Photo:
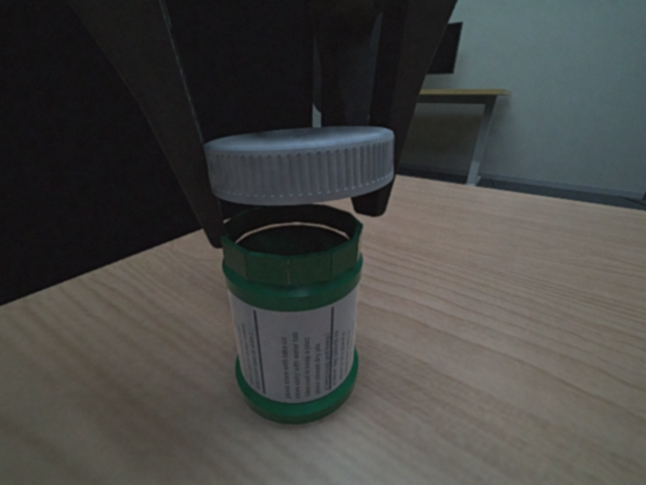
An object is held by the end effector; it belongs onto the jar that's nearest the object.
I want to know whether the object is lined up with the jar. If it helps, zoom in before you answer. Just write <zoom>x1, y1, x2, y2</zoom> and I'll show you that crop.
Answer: <zoom>180, 80, 520, 420</zoom>
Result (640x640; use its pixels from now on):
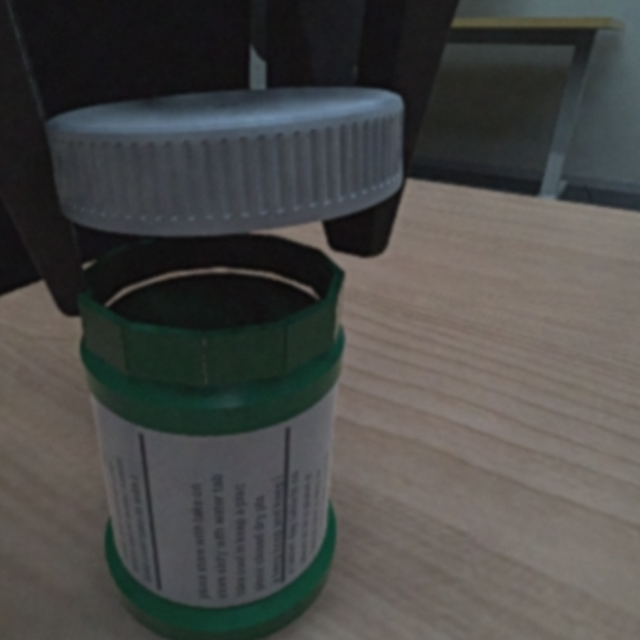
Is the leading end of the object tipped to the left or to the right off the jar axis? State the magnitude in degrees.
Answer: 4° right
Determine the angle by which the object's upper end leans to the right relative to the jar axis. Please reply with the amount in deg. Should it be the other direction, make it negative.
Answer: -4
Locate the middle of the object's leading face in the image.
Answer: (232, 182)
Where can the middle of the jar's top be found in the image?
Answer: (213, 272)
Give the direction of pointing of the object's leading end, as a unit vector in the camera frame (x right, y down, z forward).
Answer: [0.06, 0.90, 0.43]
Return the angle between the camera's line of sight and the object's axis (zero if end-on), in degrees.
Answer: 77
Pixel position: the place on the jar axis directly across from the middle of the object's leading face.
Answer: (210, 183)
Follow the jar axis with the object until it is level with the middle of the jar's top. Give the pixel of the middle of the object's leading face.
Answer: (234, 270)
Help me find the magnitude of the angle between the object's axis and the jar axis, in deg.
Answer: 4
